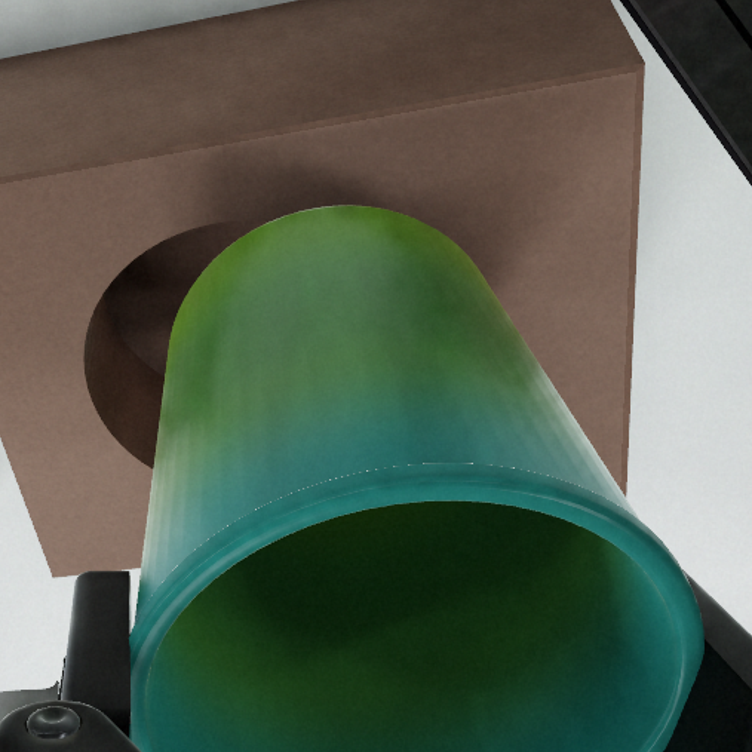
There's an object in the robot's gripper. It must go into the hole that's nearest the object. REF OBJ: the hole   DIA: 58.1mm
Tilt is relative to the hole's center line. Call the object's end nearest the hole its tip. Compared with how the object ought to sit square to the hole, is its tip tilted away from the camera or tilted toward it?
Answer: Away from the camera

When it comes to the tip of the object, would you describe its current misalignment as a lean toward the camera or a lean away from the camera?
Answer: Away

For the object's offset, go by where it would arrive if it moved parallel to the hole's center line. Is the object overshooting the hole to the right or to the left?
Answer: right

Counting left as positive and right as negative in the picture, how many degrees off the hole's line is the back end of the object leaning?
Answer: -5°

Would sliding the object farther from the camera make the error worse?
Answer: No

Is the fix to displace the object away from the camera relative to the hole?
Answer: Yes
